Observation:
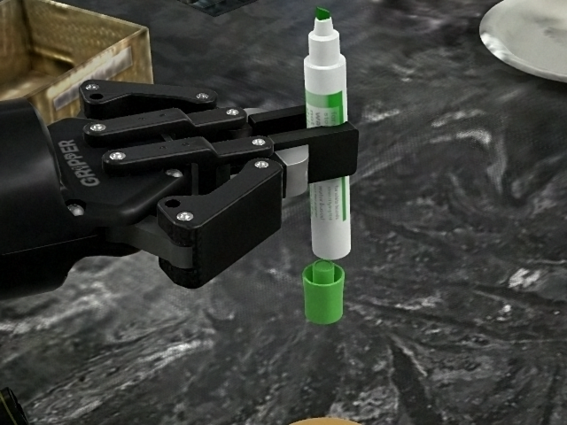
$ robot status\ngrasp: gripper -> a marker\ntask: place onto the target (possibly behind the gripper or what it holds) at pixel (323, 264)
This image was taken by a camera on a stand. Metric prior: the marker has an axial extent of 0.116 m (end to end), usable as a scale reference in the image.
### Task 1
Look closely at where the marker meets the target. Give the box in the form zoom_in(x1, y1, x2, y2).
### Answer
zoom_in(290, 170, 400, 280)
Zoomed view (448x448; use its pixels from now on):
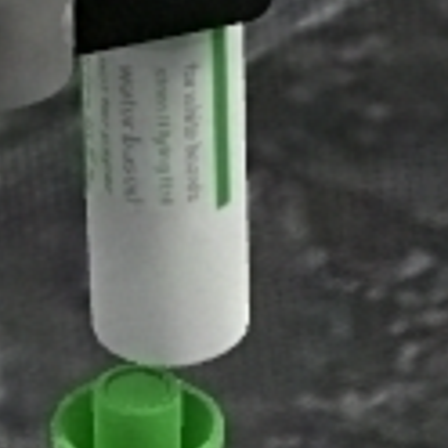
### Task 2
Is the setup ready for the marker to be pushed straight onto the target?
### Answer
No. Shift the marker 4 mm to the left and 2 mm toward the viewer. Then slide it straight on.
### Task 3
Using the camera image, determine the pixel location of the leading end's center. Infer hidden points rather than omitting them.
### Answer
(170, 325)
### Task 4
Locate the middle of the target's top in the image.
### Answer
(137, 386)
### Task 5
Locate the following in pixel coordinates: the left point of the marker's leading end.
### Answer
(92, 327)
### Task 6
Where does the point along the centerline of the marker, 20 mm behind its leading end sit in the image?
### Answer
(165, 169)
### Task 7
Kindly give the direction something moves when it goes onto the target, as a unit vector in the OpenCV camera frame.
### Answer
[0.03, 0.84, 0.54]
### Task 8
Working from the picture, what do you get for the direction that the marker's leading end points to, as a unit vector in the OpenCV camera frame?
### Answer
[0.05, 0.84, 0.54]
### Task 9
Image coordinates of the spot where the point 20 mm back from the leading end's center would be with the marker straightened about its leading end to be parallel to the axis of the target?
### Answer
(168, 170)
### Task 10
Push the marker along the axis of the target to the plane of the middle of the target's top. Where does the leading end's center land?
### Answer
(171, 373)
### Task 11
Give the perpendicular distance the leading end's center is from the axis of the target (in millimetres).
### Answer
4 mm
